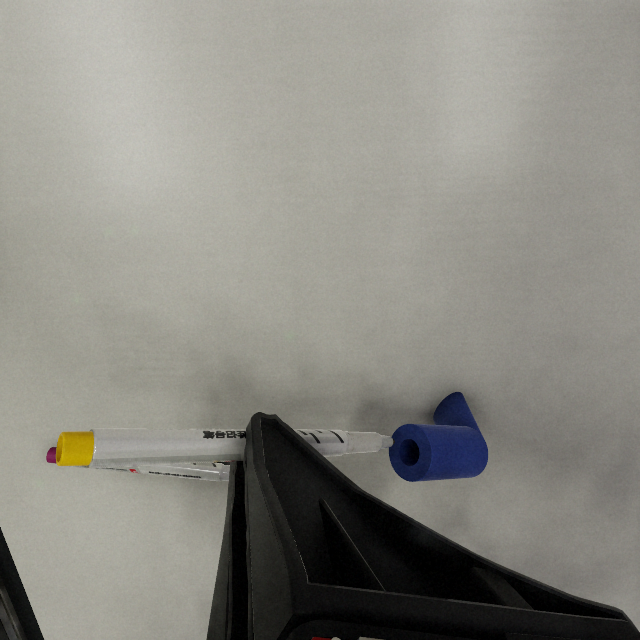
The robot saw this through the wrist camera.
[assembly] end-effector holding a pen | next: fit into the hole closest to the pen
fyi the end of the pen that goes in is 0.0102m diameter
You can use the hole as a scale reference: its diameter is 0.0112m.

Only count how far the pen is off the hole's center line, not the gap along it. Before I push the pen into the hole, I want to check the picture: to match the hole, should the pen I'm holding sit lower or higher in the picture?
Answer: lower
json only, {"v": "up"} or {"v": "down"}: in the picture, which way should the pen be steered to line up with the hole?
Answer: {"v": "down"}
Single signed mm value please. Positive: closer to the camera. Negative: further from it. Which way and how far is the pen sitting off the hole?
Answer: -6.5
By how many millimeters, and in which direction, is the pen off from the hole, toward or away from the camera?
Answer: 6.5 mm away from the camera
